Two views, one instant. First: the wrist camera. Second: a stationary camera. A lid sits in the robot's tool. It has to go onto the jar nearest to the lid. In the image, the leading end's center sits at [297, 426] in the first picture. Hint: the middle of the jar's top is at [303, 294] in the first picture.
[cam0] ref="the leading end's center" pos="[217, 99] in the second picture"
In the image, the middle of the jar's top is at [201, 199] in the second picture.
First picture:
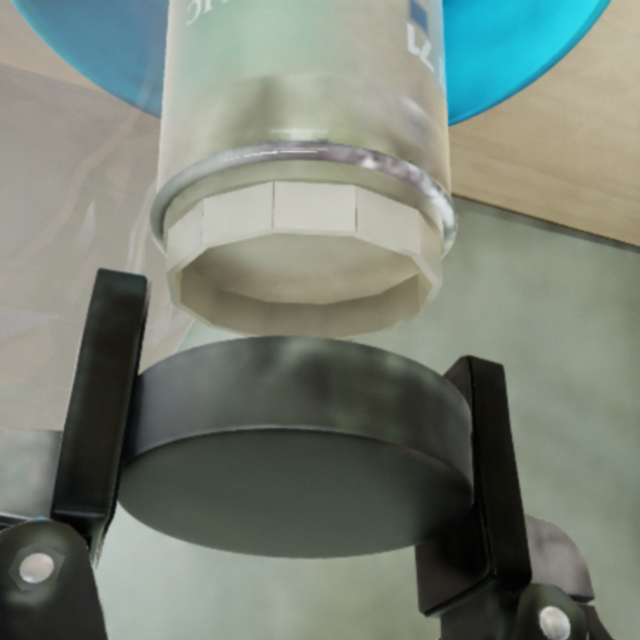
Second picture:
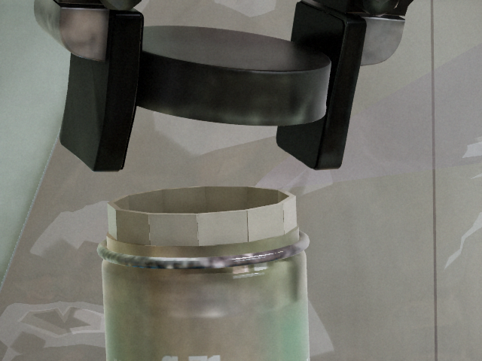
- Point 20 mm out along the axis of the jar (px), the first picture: [302, 414]
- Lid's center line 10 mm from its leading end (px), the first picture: [294, 490]
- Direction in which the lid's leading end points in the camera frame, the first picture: [0.02, -0.89, 0.46]
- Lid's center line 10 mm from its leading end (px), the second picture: [222, 57]
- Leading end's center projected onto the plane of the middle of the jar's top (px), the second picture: [222, 200]
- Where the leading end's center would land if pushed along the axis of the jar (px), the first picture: [298, 278]

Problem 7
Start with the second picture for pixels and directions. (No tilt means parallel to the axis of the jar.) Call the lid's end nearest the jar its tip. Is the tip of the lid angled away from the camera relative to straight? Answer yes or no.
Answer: yes

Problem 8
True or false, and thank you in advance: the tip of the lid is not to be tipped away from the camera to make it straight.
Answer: True

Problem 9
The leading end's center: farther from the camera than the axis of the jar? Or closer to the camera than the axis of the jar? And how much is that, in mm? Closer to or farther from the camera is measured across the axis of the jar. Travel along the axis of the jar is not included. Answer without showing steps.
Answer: Closer, 4 mm

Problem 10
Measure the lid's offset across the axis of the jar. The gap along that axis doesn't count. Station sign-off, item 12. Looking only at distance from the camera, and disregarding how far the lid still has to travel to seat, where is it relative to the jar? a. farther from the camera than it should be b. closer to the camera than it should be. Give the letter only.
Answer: b

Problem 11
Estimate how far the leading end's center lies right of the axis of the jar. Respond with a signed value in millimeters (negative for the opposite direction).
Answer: +5

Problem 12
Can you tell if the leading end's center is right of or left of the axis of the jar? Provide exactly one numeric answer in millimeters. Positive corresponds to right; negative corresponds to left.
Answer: +5

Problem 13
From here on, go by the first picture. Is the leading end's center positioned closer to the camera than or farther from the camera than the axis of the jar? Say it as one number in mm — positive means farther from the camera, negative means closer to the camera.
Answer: -6

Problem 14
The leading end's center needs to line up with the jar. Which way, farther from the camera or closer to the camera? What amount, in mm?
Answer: Farther, 6 mm
